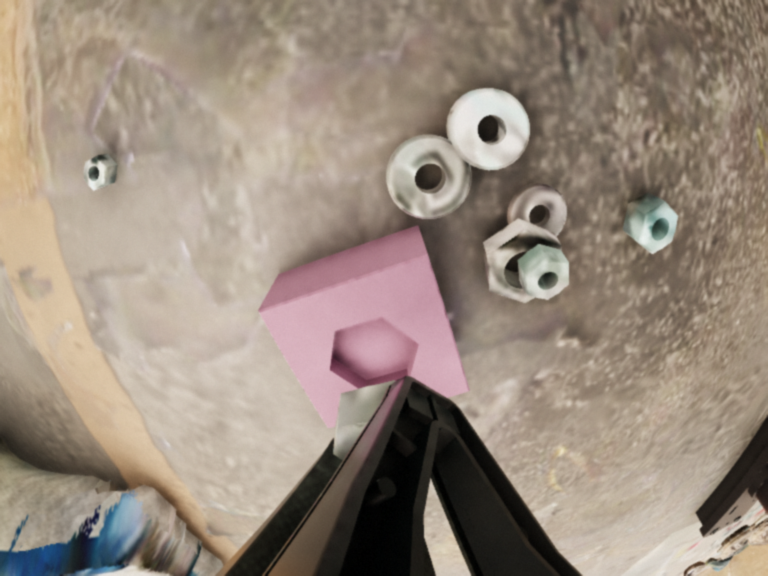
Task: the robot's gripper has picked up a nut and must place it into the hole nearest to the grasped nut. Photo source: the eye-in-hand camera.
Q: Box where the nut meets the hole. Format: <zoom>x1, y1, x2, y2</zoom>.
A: <zoom>280, 250, 500, 470</zoom>
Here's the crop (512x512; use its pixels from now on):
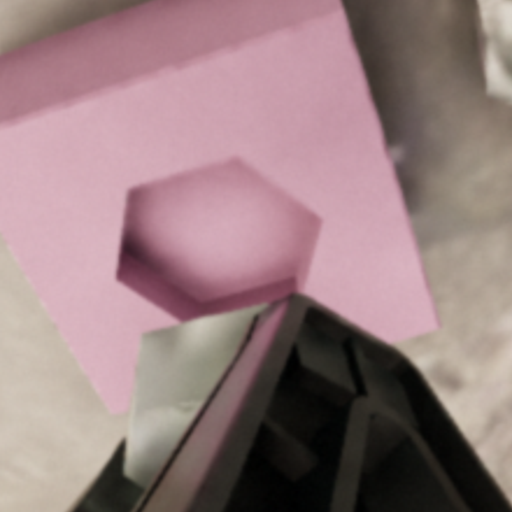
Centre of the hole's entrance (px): (216, 251)
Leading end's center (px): (240, 378)
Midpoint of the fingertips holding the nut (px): (242, 427)
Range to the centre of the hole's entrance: 10.1 cm
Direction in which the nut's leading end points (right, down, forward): [-0.01, -0.54, 0.84]
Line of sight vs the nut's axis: 51 deg
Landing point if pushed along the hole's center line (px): (238, 229)
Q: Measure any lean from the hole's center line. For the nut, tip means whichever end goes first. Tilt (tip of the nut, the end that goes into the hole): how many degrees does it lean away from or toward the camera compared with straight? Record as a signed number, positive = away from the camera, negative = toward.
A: -7°
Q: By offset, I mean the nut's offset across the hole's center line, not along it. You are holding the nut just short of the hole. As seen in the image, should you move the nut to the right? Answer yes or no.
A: No
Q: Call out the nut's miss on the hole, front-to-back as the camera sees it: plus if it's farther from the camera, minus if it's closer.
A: -3 mm
